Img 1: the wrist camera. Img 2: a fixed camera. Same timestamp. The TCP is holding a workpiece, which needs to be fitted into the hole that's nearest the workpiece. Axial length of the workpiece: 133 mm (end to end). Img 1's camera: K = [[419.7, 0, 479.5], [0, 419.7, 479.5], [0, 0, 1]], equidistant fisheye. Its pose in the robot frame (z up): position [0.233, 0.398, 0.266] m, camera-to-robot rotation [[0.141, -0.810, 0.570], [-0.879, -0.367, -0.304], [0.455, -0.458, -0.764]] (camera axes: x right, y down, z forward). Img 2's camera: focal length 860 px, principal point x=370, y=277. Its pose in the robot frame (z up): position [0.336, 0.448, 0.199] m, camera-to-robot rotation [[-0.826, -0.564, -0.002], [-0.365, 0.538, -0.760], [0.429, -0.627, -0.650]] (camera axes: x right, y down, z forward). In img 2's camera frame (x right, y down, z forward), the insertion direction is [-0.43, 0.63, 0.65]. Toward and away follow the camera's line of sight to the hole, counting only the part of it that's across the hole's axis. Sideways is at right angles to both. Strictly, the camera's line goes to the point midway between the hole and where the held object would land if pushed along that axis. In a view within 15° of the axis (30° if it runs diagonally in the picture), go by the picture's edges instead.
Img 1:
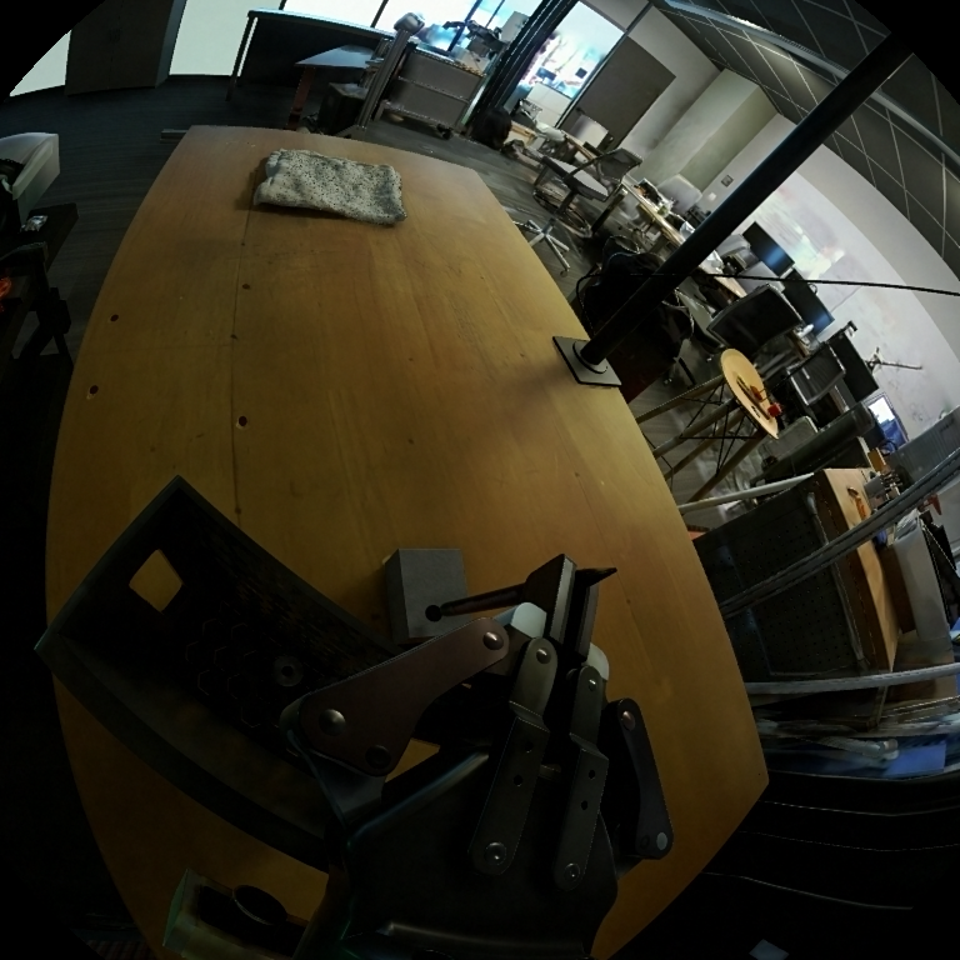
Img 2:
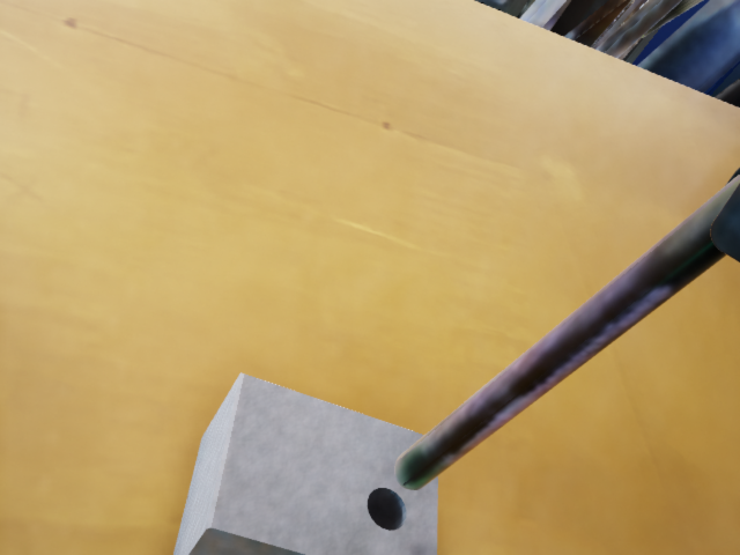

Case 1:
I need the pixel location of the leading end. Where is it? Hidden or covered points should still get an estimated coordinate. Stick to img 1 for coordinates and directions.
x=445, y=609
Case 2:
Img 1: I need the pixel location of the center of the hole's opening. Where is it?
x=433, y=613
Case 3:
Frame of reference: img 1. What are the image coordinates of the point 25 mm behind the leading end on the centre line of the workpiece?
x=464, y=606
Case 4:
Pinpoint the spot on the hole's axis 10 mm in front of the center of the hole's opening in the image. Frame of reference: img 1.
x=440, y=610
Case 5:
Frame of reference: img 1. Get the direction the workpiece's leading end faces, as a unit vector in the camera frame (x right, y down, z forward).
[-0.48, 0.35, 0.81]
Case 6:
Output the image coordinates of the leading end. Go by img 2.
x=405, y=475
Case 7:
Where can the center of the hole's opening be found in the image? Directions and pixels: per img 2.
x=387, y=508
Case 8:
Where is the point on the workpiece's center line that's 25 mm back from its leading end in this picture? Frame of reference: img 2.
x=470, y=424
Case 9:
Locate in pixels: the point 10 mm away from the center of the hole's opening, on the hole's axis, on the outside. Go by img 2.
x=406, y=489
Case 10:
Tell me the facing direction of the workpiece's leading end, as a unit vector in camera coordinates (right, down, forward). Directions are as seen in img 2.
[-0.54, 0.58, 0.61]
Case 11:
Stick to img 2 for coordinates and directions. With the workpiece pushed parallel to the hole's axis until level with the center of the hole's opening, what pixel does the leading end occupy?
x=387, y=494
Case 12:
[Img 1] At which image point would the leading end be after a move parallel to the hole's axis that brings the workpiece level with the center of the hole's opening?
x=439, y=613
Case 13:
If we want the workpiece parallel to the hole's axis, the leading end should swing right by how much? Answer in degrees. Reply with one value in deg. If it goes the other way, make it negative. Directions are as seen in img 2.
5.5
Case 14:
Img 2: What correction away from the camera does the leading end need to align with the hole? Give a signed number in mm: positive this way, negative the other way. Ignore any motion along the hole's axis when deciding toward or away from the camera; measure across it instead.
-3.1
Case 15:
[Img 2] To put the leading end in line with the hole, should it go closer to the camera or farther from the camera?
closer
